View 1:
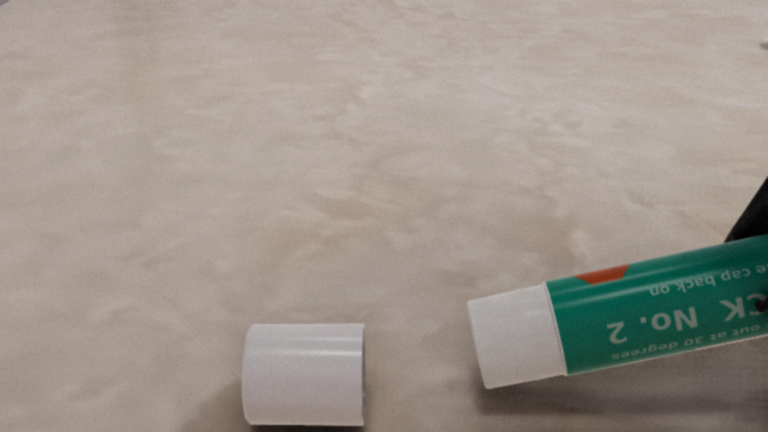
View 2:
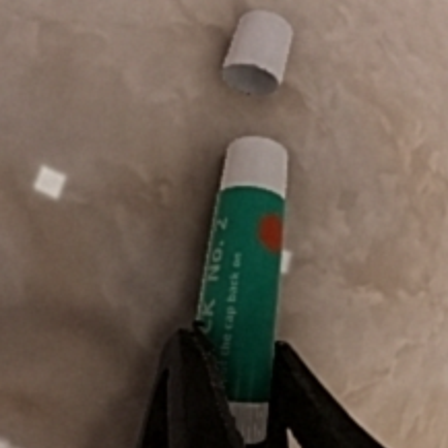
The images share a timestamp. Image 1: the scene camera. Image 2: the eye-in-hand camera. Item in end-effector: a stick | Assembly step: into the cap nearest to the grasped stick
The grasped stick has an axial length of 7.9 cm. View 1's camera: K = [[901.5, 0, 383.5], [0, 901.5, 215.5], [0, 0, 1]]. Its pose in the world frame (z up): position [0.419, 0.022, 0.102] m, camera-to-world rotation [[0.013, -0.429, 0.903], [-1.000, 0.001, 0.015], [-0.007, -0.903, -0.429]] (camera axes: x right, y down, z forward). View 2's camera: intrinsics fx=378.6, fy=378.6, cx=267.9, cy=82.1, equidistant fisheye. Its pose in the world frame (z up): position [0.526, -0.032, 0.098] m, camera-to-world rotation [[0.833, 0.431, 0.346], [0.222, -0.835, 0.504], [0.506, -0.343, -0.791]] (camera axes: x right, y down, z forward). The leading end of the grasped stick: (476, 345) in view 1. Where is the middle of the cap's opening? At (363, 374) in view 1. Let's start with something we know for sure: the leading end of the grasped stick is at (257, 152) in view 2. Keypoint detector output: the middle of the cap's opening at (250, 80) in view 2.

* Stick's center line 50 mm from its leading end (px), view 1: (729, 292)
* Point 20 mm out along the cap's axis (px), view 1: (467, 374)
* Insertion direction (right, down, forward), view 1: [-1.00, 0.00, 0.01]
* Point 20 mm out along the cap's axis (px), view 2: (233, 136)
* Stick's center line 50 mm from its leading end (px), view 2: (236, 323)
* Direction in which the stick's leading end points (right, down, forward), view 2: [0.09, -0.73, 0.67]
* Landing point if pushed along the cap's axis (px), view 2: (273, 89)
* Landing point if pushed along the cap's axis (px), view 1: (364, 344)
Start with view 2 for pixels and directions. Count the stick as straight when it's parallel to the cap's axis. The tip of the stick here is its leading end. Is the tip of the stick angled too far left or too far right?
Too far left
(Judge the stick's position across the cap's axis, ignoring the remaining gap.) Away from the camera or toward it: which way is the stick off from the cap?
away
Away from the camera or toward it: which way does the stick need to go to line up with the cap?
toward
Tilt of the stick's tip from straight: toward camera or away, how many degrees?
Away, 13°
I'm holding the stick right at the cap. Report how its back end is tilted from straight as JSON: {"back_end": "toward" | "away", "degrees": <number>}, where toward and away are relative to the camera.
{"back_end": "toward", "degrees": 13}
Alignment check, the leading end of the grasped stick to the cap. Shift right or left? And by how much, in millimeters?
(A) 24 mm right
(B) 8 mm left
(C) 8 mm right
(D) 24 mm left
B
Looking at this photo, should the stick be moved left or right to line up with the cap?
It should be moved left.
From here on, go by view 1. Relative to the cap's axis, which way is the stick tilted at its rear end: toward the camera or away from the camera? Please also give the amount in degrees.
Toward, 8°
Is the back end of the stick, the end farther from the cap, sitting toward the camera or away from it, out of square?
Toward the camera
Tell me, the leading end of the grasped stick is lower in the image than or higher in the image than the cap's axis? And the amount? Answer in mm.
Higher, 6 mm
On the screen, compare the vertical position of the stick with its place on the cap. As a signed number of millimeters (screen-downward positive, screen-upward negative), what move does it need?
+6 mm
